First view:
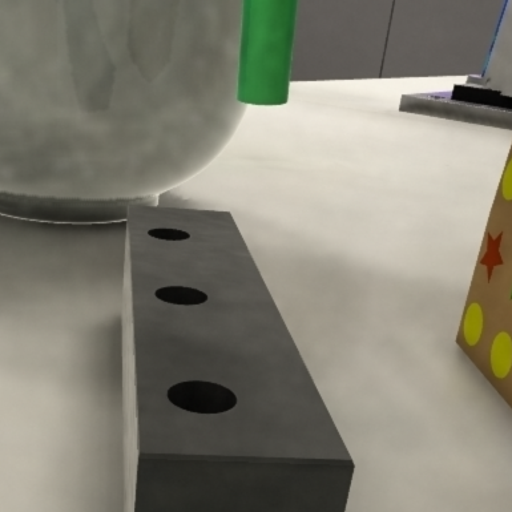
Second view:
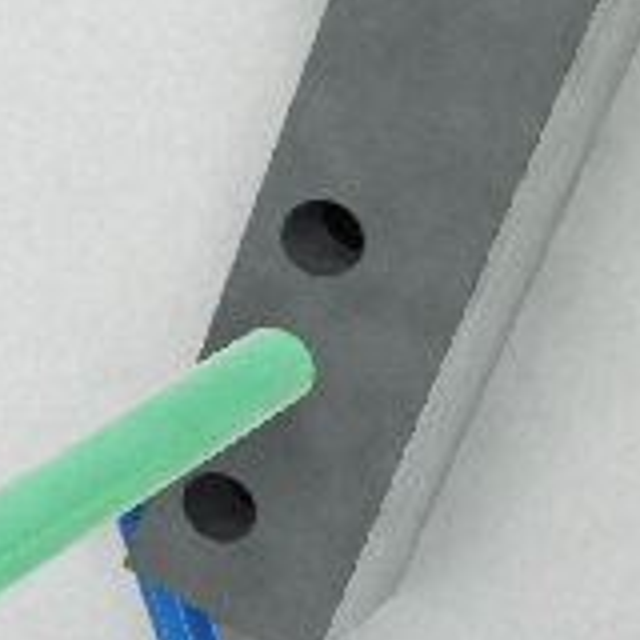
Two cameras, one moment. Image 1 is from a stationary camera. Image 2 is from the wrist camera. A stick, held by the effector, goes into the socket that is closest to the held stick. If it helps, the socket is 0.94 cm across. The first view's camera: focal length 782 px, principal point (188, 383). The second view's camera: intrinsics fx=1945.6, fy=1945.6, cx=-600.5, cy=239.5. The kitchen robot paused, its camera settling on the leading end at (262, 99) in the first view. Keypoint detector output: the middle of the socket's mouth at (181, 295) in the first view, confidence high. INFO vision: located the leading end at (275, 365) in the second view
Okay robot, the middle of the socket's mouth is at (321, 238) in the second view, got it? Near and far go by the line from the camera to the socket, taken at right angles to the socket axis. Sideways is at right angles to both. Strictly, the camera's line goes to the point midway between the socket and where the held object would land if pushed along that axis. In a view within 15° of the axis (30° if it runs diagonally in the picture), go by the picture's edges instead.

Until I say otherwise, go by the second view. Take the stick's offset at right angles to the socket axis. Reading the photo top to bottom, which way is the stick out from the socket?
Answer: Toward the bottom
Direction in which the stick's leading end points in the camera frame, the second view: [0.76, -0.28, 0.58]
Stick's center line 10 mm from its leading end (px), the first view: (267, 30)
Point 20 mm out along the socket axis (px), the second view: (249, 279)
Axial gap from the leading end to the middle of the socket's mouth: 33.9 mm

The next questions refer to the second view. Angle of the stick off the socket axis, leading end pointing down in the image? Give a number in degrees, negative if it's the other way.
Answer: 0

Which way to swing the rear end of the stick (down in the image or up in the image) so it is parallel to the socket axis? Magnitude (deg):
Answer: 0°

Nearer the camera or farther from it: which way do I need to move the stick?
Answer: Farther from it.

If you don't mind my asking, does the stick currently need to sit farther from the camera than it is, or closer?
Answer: farther
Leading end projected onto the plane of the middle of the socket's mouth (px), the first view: (236, 301)
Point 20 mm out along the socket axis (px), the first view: (191, 181)
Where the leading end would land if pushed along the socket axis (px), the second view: (398, 286)
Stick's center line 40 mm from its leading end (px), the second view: (57, 502)

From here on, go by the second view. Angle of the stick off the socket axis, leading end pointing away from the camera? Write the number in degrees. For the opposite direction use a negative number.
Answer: -6

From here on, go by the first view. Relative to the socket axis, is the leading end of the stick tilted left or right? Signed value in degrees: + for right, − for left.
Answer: +3

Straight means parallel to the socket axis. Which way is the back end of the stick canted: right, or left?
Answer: It's canted left.
